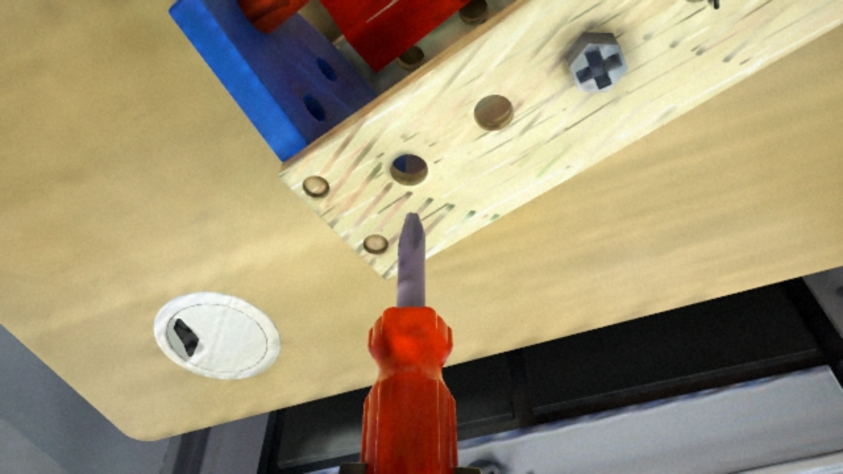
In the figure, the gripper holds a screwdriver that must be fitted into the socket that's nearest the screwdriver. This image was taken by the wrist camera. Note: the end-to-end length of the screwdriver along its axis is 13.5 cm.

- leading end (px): (412, 216)
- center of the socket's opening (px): (409, 170)
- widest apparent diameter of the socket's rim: 37 px
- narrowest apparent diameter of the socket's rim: 31 px
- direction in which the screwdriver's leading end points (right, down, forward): [0.00, -0.67, 0.74]
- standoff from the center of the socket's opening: 24 mm
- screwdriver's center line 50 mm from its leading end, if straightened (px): (409, 311)
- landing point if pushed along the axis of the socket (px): (413, 179)
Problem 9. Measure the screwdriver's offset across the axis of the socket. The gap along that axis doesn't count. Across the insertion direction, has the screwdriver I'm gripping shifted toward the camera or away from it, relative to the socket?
It has shifted away from the camera.
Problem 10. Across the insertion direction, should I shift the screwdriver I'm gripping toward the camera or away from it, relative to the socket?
I should shift it toward the camera.
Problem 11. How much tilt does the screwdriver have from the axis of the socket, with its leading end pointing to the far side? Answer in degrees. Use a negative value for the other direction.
-3.4
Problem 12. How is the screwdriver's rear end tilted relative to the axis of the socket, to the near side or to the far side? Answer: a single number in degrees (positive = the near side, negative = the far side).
-3.4
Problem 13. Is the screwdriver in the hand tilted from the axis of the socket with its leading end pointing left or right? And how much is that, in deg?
left, 0.3°
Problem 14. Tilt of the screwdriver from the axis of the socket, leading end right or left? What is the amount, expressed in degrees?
left, 0.3°
